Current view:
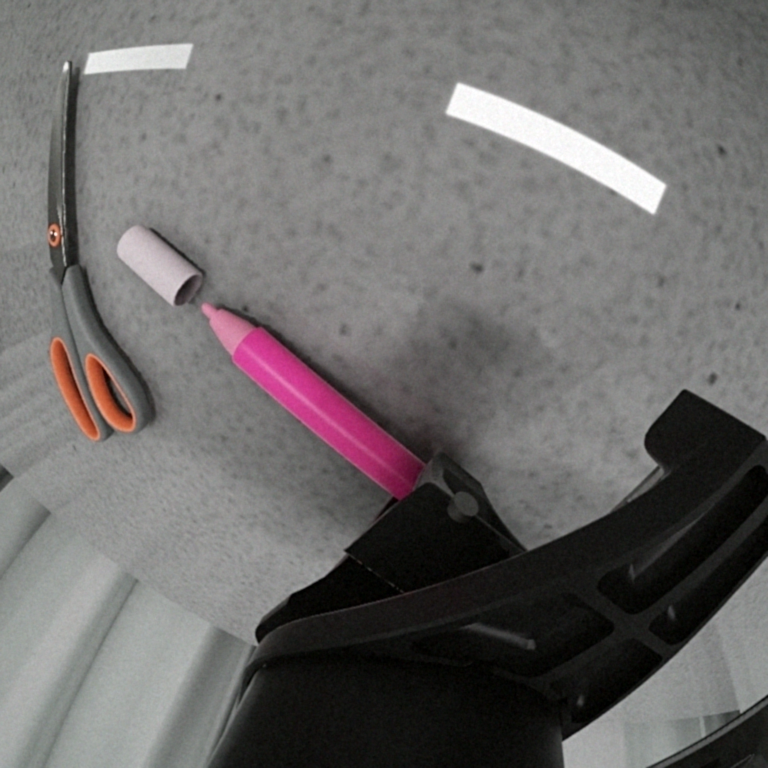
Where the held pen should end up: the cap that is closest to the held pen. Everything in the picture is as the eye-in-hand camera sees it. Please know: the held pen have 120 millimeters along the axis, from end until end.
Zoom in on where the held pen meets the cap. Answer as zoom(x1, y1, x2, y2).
zoom(150, 250, 260, 360)
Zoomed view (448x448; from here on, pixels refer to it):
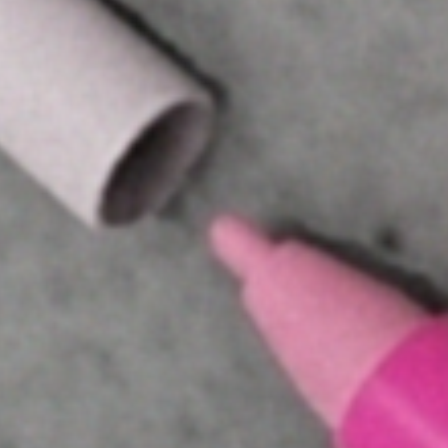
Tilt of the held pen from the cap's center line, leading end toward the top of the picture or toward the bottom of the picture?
up
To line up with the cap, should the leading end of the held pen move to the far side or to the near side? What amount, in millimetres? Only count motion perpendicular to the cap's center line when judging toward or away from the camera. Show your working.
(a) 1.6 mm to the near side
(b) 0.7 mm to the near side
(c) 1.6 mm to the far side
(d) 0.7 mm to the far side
Leading end at (220, 226), cap at (154, 164)
Gap along the axis ≈ 9.9 mm
Pushed straight in, it lands at (146, 162)
Its miss has a component of 6.9 px to the near side
Scale that way ≈ 4.3 px/mm
Offset = 6.9 / 4.3 = 1.6 mm
=> c
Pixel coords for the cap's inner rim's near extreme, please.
(130, 143)
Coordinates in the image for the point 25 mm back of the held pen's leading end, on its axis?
(415, 401)
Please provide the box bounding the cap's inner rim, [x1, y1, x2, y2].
[99, 100, 208, 227]
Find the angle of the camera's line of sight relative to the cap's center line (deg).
66 degrees
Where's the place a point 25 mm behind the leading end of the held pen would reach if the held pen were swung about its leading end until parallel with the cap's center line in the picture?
(425, 397)
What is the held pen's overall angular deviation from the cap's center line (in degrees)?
5 degrees
